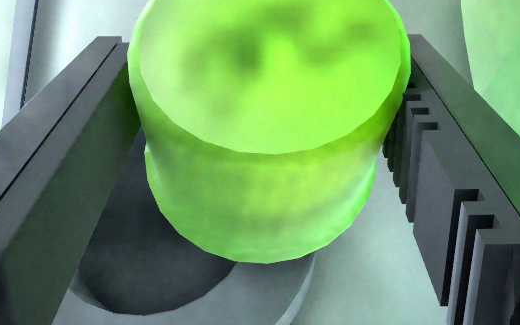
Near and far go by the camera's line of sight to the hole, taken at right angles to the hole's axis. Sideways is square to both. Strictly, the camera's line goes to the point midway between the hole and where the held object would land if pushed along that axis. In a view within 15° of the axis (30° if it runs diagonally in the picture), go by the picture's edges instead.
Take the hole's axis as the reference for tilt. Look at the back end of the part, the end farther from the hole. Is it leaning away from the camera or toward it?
Away

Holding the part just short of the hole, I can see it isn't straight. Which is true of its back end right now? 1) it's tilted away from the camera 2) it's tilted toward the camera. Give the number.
1

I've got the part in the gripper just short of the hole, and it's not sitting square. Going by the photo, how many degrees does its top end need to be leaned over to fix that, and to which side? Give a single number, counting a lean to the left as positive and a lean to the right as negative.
4.4°

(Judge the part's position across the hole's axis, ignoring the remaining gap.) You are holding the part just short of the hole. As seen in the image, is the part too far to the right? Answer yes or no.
Yes
